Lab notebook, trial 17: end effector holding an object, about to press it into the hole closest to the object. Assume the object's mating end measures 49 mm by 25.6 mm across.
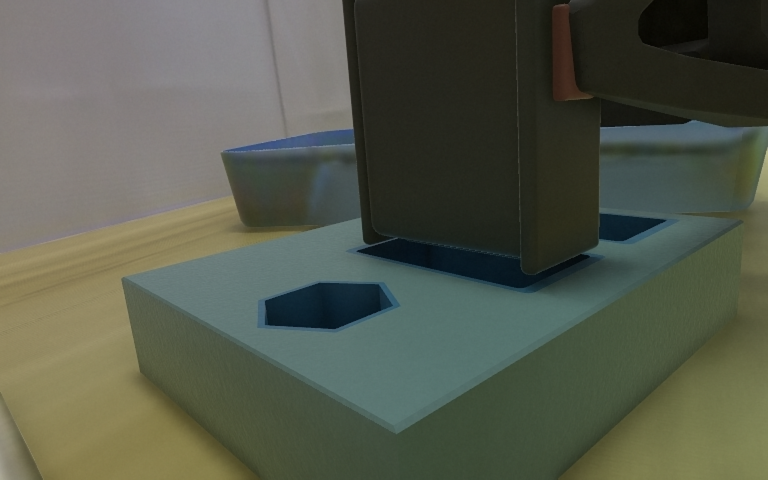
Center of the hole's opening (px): (464, 253)
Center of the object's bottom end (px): (472, 250)
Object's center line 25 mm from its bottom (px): (467, 140)
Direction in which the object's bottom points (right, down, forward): [0.08, 0.97, 0.23]
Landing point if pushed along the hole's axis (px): (472, 255)
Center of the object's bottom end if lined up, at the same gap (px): (463, 248)

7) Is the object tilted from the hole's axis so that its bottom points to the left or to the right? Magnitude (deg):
0°

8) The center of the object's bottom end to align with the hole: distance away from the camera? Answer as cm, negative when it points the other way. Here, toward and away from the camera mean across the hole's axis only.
+0.17

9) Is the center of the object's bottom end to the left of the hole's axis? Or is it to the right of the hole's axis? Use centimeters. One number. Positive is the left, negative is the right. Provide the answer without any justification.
-0.19

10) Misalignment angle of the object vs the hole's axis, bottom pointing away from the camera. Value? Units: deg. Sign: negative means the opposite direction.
-1
